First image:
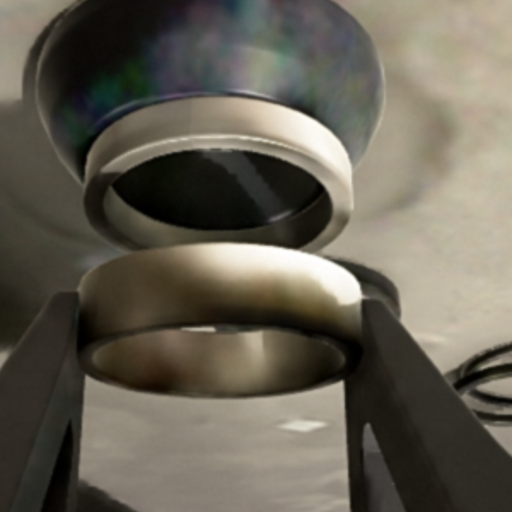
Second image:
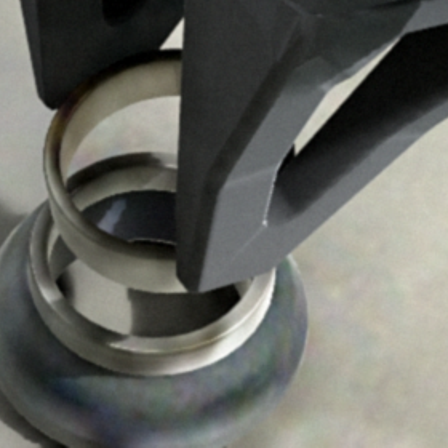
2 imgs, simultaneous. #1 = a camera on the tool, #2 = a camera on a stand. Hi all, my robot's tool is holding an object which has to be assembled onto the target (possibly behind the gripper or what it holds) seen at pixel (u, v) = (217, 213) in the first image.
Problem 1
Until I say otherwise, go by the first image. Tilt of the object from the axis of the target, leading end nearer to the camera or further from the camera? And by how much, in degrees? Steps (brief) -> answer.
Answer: If it were straight, the object would be seen about 64° from end-on
It's seen about 71° from end-on
Its tail end leans 71 - 64 = 7° further from the camera, so its leading end points nearer to the camera
Answer: 7° nearer
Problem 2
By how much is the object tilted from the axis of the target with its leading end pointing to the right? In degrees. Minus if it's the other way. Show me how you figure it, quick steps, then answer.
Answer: Leading end at (219, 294)
10 mm back along its center line: (218, 374)
If it were straight, that would be at (218, 370)
The difference has a component of 0.7 px to the right
At about 8.5 px/mm, that's 0.7 / 8.5 = 0.1 mm
Its tail end leans asin(0.1 / 10) = 1° that way, so its leading end points to the left
Answer: -1
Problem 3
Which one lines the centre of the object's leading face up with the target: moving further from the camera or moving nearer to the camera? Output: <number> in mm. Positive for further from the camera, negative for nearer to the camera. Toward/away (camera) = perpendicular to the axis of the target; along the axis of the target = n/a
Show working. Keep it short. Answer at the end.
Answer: The first image: leading end at (219, 294), target at (217, 213)
The second image: leading end at (172, 186), target at (152, 249)
Let g be the gap along the axis, d the offset away from the first image's camera, and s the offset to the right in the first image
s ≈ 0.3 mm
In the first image it looks 9.9 mm out along the axis: 0.86 g + 0.51 d = 9.9
In the second image it looks 8.8 mm out along the axis: 0.58 g - 0.49 d - 0.65 s = 8.8
Solving: g = 13.2 mm, d = -2.8 mm
Answer: 2.8
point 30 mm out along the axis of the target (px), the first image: (214, 435)
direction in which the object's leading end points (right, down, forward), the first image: [0.00, -0.92, 0.39]
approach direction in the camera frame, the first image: [0.01, -0.86, 0.50]
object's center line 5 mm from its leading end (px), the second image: (170, 166)
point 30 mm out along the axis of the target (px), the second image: (158, 118)
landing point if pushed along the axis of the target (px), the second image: (169, 241)
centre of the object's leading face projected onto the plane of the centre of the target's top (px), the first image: (220, 202)
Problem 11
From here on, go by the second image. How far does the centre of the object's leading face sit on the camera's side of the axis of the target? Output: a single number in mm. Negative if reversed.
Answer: -1.4
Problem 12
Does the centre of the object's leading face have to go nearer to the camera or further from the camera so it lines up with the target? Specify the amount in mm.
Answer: 1.4 mm nearer
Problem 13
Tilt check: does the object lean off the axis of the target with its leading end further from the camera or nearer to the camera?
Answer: further
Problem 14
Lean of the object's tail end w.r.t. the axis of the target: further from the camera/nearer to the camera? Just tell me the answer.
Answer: nearer
